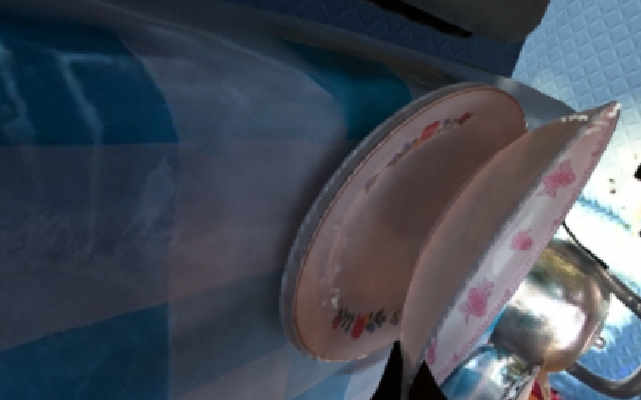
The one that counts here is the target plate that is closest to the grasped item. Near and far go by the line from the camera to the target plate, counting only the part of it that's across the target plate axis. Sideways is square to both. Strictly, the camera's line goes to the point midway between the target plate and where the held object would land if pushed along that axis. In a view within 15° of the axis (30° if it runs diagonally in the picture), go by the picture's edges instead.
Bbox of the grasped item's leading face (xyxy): [410, 144, 522, 294]
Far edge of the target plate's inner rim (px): (475, 261)

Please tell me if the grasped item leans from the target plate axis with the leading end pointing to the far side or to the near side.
Near side

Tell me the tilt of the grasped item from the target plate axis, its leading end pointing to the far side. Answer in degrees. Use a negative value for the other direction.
-6.7
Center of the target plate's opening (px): (436, 237)

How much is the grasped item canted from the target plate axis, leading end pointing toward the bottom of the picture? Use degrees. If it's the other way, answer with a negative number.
-0.7

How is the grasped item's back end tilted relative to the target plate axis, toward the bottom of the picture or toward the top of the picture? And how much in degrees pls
Down, 0.7°
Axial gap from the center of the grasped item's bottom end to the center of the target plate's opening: 10.3 mm
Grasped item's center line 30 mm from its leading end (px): (516, 254)
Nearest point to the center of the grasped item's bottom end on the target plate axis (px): (449, 248)

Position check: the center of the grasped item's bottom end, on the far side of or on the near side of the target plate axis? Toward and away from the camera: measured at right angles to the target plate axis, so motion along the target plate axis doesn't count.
Far side

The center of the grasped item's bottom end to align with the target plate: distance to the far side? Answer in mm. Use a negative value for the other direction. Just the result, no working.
-5.5
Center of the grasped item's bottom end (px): (472, 222)
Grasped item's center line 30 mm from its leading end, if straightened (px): (516, 252)
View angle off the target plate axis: 64.1°
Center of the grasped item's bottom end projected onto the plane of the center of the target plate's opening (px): (459, 213)
